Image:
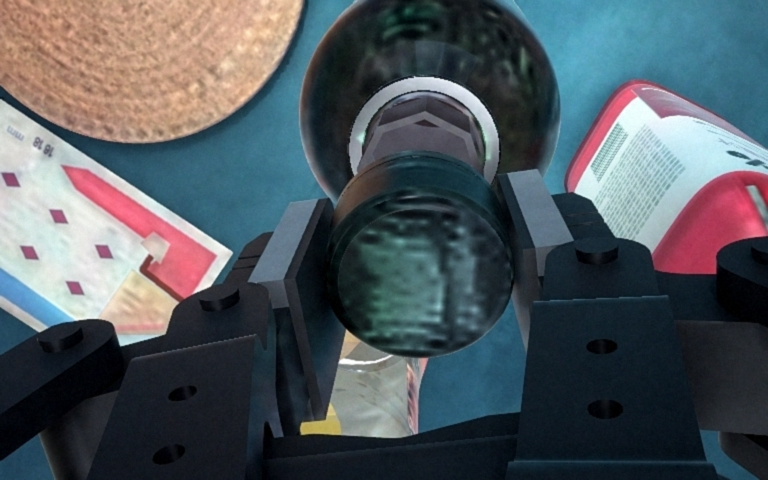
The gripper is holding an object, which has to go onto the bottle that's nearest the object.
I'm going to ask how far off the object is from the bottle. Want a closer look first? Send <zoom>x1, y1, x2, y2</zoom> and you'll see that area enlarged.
<zoom>240, 0, 590, 350</zoom>
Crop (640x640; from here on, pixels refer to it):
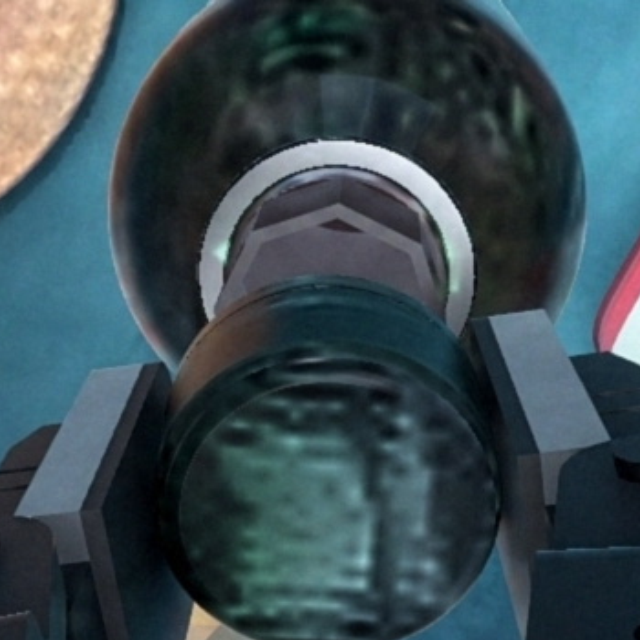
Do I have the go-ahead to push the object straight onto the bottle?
No. Tilt the object's tail end 3° left and 4° towards the camera, pivoting on its leading end. Shift the object 4.6 mm towards the camera. Then guide it straight on.
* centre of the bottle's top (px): [329, 319]
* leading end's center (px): [325, 421]
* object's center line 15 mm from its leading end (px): [326, 496]
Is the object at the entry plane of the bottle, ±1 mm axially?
no
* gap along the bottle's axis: 17.9 mm
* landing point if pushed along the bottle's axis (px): [332, 363]
